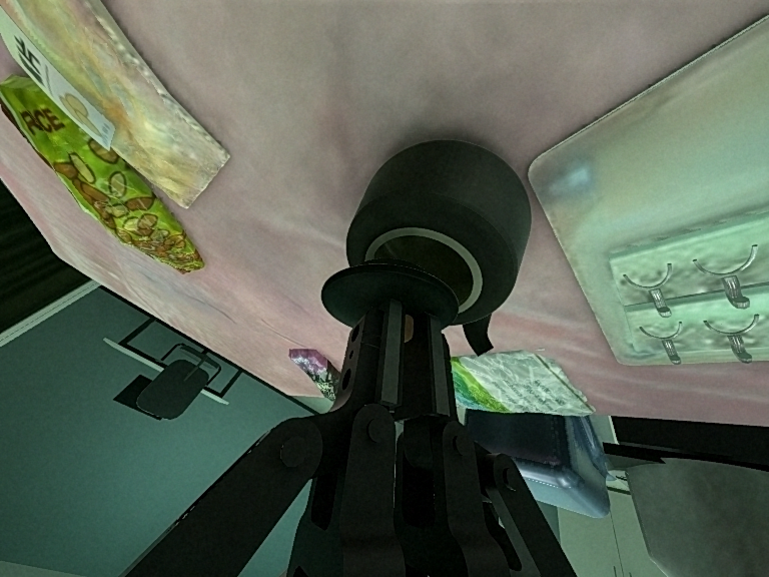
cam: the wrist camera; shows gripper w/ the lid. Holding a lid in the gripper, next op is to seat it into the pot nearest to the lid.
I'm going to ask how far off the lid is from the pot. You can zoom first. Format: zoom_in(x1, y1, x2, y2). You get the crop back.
zoom_in(240, 190, 470, 420)
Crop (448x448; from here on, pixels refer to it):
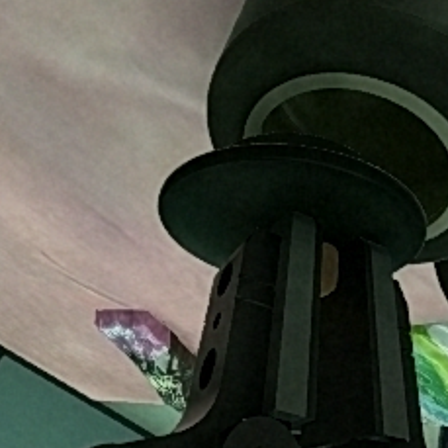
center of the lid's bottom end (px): [294, 188]
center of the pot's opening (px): [348, 174]
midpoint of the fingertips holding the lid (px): [312, 276]
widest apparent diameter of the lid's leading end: 175 px
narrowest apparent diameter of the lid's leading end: 98 px
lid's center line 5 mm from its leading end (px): [292, 206]
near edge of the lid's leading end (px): [315, 134]
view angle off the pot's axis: 45.8 degrees
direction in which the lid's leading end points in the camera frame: [0.12, -0.83, 0.55]
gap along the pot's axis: 0.0099 m
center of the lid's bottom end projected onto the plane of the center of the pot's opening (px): [307, 162]

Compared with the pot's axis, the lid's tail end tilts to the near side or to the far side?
far side

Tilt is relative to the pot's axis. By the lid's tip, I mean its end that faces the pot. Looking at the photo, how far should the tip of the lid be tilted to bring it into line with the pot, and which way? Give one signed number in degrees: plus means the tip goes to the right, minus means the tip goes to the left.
14.9°
